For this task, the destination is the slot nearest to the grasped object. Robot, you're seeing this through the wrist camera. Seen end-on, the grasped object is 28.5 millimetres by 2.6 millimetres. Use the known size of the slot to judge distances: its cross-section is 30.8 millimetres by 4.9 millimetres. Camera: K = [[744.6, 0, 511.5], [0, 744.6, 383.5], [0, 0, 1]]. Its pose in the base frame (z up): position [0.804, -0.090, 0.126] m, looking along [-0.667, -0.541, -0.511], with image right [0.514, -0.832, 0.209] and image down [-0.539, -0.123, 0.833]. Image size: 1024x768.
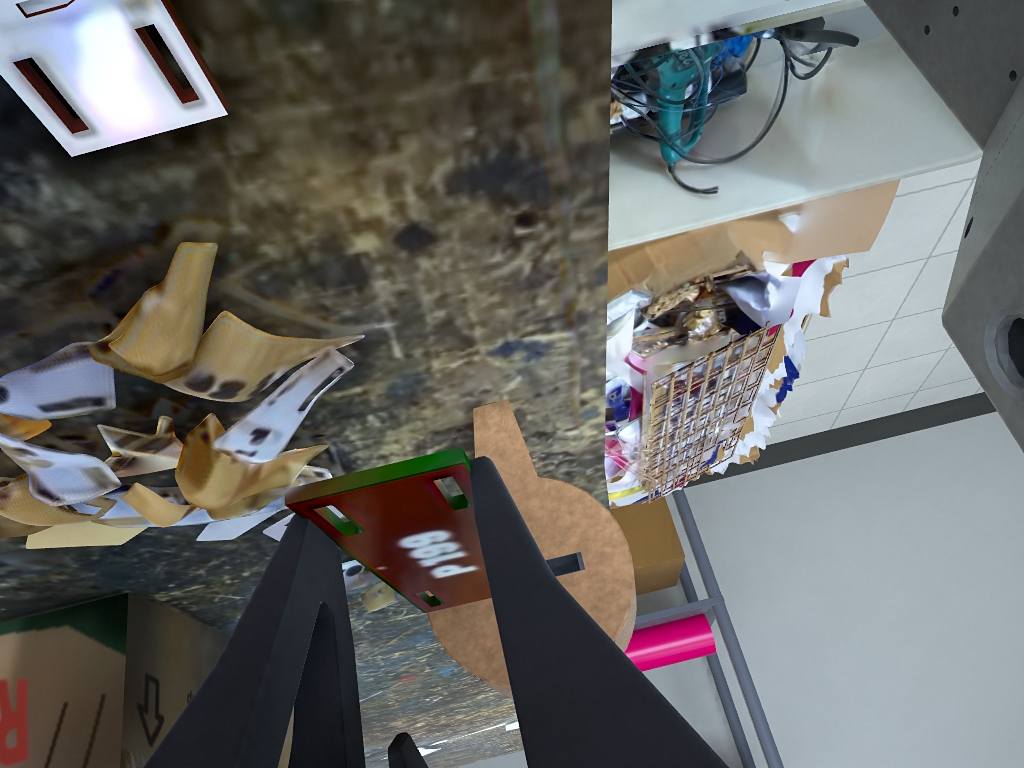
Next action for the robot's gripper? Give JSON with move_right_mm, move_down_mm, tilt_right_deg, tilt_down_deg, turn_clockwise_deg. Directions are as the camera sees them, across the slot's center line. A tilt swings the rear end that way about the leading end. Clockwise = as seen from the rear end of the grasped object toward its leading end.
{"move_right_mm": 7.3, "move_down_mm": -12.5, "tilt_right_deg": 0, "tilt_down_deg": -1, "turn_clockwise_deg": -1}
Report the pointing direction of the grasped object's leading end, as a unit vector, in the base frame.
[-0.75, -0.66, -0.01]
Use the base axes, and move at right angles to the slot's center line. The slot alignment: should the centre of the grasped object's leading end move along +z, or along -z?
-z
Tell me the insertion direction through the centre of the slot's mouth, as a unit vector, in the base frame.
[-0.75, -0.66, 0.00]
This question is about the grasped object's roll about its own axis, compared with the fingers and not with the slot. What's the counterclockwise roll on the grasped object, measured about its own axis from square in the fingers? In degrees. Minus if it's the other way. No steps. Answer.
-2.5
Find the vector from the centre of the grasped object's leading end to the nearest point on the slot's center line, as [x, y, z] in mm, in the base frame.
[6.5, -7.4, -10.6]
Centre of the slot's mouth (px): [526, 574]
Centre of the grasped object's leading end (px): [479, 595]
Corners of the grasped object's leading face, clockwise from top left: [422, 602], [534, 577], [536, 587], [424, 613]
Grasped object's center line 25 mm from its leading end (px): [455, 569]
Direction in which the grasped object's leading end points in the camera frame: [0.17, 0.47, 0.86]
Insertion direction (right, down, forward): [0.17, 0.48, 0.86]
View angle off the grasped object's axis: 17.5°
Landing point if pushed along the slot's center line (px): [500, 620]
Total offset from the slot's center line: 14.5 mm
